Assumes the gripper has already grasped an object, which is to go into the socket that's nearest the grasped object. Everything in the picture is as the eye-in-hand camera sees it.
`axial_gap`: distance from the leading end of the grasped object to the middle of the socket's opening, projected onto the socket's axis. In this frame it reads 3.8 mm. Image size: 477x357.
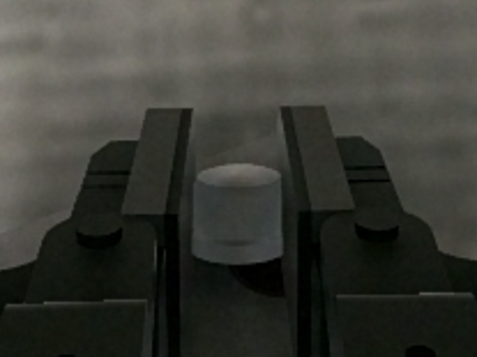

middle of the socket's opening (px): [284, 255]
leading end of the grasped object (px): [238, 247]
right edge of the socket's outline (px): [335, 254]
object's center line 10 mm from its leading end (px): [238, 179]
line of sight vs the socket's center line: 47.0°
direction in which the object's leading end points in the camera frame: [0.00, 1.00, 0.04]
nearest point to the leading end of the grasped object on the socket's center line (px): [284, 235]
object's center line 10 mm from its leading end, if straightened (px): [237, 192]
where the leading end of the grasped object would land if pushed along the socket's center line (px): [239, 267]

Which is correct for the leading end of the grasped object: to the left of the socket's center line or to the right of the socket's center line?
left

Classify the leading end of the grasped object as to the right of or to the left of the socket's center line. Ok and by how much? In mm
6.6 mm left

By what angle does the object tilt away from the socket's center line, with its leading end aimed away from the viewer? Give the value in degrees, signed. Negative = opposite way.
-23.4

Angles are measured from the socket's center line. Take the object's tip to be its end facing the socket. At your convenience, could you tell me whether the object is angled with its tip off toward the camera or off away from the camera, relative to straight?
Toward

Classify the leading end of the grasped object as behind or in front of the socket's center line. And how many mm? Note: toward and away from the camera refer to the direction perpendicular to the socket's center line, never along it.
2.3 mm in front

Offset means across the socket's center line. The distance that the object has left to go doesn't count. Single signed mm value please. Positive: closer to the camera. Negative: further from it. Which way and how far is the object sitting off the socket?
2.3
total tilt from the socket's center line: 23.4°
